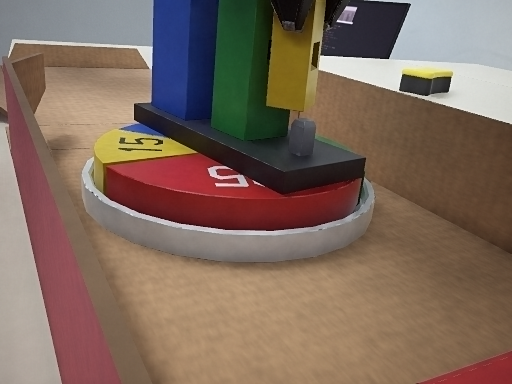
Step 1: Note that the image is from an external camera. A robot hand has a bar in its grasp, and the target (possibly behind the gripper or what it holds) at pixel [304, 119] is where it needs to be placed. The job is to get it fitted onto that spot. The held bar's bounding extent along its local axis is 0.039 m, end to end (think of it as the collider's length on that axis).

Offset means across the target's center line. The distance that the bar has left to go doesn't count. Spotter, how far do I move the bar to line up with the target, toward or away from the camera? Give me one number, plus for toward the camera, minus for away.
+7.8 mm
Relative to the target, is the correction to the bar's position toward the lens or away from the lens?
Toward the lens
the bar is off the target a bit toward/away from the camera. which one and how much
away, 7.8 mm
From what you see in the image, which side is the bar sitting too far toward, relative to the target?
The left
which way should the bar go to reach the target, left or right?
right
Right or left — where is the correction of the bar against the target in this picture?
Right
